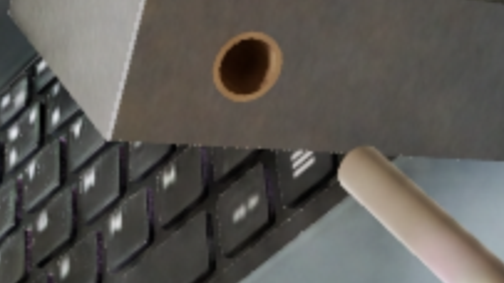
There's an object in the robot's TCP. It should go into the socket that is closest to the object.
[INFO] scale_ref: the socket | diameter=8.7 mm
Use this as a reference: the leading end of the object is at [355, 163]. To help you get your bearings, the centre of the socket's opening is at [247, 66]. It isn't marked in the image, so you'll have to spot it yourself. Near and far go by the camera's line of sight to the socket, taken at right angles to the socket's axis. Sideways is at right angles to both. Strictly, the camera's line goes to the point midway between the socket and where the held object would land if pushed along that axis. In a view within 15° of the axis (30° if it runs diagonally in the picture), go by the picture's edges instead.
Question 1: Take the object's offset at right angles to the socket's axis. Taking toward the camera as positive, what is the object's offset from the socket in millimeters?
-8.7 mm
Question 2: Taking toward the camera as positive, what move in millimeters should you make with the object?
8.7 mm
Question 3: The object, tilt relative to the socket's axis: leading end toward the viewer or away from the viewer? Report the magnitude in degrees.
toward, 7.4 deg
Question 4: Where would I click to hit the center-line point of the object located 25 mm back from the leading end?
[462, 262]
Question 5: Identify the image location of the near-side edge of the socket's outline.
[228, 49]
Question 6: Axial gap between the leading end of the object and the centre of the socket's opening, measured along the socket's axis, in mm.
22.8 mm
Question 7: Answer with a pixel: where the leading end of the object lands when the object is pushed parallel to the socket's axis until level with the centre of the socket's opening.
[285, 100]
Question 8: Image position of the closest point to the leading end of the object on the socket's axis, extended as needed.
[315, 128]
